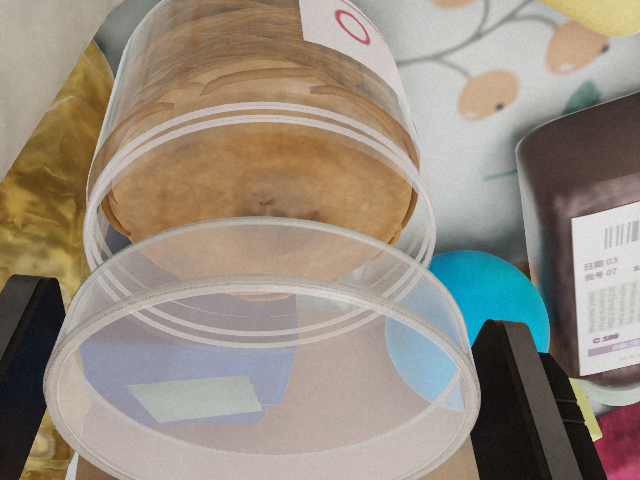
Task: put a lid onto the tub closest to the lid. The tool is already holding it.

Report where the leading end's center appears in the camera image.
(269, 362)
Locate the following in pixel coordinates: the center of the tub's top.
(265, 258)
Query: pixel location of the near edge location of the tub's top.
(261, 115)
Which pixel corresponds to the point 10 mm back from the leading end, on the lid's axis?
(267, 404)
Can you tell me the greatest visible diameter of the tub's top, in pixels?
356
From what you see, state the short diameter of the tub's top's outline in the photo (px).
232
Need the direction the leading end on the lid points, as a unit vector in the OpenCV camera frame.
[-0.01, -0.69, 0.73]
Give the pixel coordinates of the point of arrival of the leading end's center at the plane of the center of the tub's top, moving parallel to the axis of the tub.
(266, 273)
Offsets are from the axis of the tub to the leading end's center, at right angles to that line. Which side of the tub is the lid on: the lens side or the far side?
the far side
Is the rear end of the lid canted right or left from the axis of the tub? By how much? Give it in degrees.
4° left
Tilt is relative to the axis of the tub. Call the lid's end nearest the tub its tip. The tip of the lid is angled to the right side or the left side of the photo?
It is angled to the right side.
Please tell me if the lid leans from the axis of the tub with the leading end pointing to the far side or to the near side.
far side
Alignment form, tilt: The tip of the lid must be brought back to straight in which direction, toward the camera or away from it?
The tip must be brought back 5° toward the camera.
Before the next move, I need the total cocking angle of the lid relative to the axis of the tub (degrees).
7
